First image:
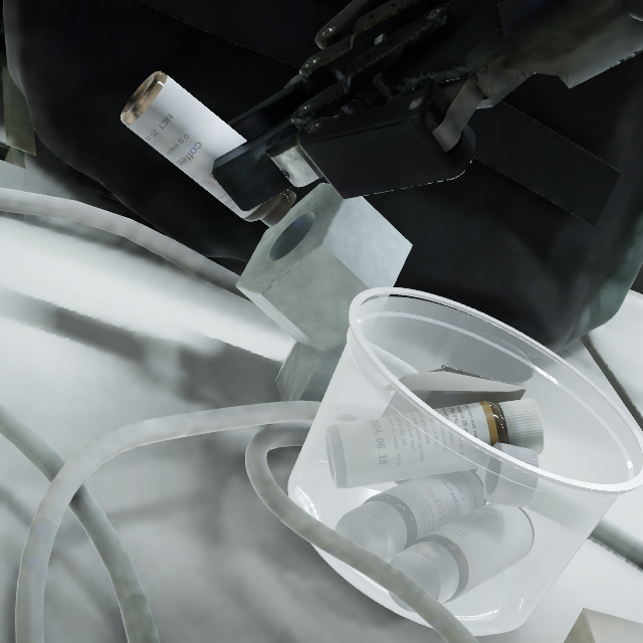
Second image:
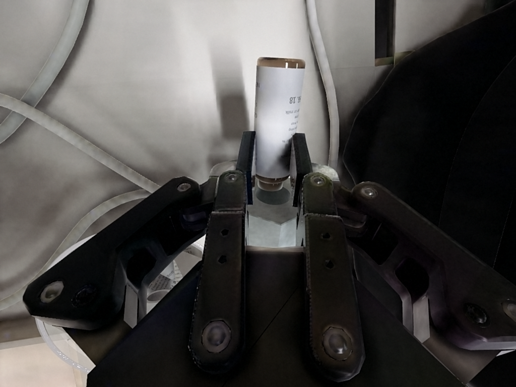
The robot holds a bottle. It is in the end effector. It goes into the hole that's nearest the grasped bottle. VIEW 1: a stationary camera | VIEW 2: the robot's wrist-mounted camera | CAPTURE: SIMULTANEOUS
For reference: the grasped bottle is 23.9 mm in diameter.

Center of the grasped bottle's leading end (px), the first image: [282, 210]
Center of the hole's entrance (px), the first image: [291, 236]
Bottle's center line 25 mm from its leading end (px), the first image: [232, 169]
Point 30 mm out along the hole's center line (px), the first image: [236, 185]
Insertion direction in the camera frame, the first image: [0.69, 0.63, 0.36]
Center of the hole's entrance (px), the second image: [273, 194]
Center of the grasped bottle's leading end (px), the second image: [270, 184]
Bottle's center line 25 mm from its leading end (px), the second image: [273, 147]
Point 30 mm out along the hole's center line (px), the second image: [277, 154]
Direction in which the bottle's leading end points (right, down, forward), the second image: [-0.05, 0.86, 0.51]
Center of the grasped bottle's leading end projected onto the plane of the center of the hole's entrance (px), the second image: [268, 199]
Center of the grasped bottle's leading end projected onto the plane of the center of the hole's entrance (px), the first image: [303, 230]

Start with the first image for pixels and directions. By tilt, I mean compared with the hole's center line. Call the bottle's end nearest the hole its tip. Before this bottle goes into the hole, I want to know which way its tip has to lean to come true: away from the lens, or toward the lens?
Away from the lens

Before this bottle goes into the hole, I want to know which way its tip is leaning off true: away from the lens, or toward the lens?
Toward the lens

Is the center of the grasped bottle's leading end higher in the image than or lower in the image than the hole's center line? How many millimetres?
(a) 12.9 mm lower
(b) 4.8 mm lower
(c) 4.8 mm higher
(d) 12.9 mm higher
c

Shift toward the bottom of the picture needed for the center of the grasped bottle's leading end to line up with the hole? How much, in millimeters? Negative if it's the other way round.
4.8

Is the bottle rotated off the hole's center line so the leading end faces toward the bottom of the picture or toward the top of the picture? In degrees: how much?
Up, 4°

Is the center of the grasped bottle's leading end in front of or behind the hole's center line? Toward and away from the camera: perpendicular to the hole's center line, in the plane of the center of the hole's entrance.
In front

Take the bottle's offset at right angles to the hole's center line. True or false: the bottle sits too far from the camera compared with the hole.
False
